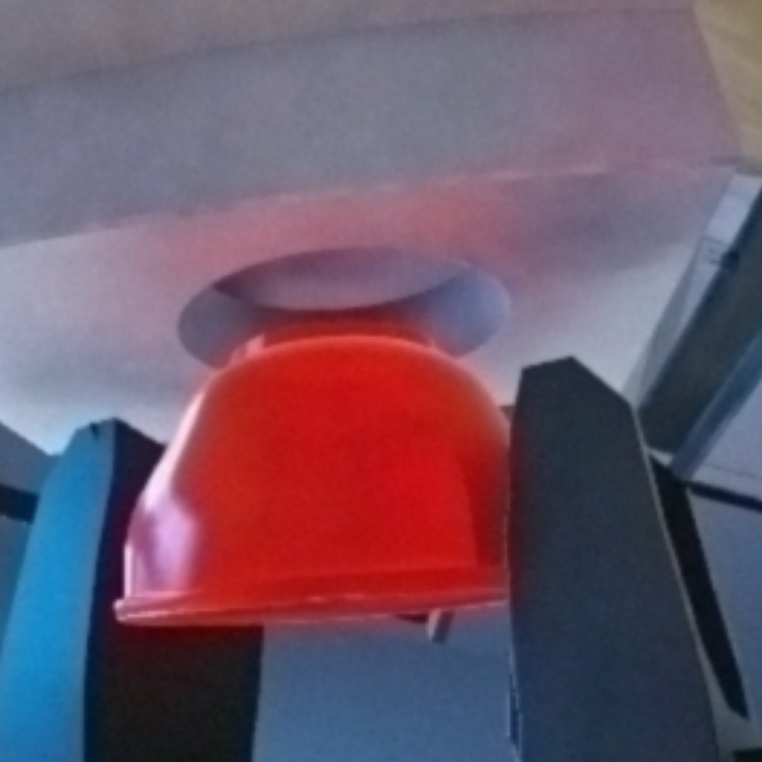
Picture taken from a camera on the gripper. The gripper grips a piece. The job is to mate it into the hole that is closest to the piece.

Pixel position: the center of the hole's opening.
(344, 327)
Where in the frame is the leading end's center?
(333, 357)
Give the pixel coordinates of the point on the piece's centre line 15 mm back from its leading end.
(343, 495)
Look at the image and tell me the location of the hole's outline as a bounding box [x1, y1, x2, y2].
[177, 246, 509, 385]
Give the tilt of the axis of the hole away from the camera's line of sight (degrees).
66°
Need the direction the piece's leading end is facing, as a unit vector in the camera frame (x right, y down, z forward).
[-0.08, -0.97, 0.24]
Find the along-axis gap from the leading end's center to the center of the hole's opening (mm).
6.4 mm
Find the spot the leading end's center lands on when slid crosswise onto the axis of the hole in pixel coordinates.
(348, 378)
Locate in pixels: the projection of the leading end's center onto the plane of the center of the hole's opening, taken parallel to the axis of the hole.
(329, 303)
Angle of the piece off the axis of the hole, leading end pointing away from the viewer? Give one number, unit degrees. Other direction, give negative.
-3
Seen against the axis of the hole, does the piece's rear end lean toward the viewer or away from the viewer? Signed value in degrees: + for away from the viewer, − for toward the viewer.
3
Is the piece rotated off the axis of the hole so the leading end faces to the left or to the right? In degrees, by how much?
right, 1°
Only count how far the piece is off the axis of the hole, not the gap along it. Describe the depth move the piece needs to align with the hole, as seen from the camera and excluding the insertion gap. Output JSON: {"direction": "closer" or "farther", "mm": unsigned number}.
{"direction": "farther", "mm": 6.8}
